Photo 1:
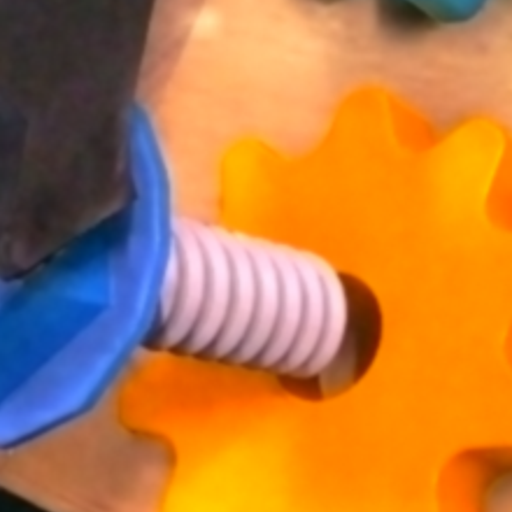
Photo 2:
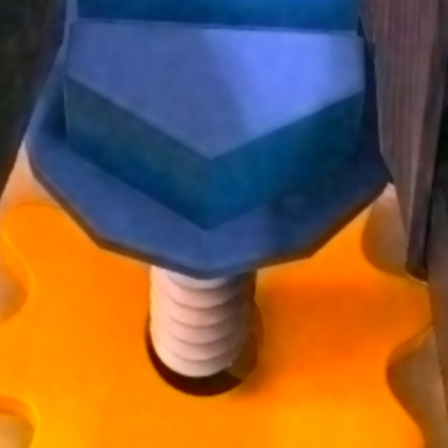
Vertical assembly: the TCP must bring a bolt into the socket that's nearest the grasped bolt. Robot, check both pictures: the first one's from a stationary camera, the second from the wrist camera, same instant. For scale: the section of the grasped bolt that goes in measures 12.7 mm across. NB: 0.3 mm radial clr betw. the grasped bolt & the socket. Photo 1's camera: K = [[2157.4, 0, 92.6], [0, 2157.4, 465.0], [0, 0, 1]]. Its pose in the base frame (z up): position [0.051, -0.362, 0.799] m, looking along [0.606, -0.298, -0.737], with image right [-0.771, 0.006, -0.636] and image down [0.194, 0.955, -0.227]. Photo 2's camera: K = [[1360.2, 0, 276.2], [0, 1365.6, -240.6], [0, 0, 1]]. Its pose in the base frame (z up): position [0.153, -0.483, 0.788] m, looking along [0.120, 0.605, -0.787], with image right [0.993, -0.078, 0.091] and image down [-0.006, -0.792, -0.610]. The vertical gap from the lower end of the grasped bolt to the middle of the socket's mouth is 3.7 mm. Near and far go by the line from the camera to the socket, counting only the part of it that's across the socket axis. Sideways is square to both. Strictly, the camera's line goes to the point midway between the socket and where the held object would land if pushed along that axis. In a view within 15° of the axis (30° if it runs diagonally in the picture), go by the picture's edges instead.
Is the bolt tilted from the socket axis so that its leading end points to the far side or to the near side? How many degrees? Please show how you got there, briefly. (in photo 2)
Leading end at [201, 325]
50 mm back along its center line: [216, 68]
If it were straight, that would be at [230, 154]
The difference has a component of 85.4 px to the far side
At about 11.16 px/mm, that's 85.4 / 11.16 = 7.7 mm
Its rear end leans asin(7.7 / 50) = 9° that way, so its leading end points to the near side
Answer: near side, 9°
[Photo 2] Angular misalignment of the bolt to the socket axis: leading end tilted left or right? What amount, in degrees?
right, 3°
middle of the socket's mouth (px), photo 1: [324, 336]
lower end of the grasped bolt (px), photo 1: [308, 322]
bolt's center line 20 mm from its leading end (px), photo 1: [193, 296]
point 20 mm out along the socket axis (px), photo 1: [207, 279]
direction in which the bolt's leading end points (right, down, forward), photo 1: [0.62, 0.07, 0.78]
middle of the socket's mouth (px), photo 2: [205, 332]
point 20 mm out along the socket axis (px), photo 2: [214, 277]
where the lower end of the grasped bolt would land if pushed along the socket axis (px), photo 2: [200, 335]
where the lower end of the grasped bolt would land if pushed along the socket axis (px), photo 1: [329, 332]
